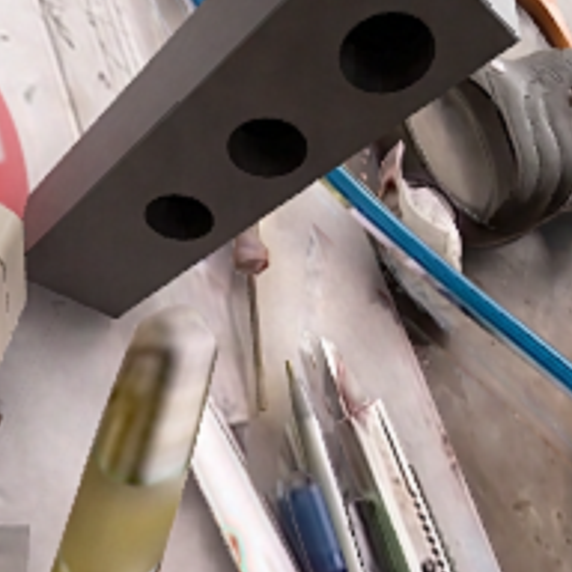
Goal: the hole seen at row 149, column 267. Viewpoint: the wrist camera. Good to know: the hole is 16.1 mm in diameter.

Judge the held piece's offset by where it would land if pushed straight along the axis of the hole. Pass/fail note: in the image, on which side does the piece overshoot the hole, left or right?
Left
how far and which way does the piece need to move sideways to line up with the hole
12.0 mm right
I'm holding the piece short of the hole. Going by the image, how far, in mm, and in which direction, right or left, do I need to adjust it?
12.0 mm, right
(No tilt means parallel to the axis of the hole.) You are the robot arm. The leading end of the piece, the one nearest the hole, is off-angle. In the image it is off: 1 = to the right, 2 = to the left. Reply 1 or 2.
1
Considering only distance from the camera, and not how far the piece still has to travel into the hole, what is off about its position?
It is too close to the camera
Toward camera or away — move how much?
6.4 mm away from the camera.
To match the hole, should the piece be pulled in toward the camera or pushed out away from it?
Pushed out
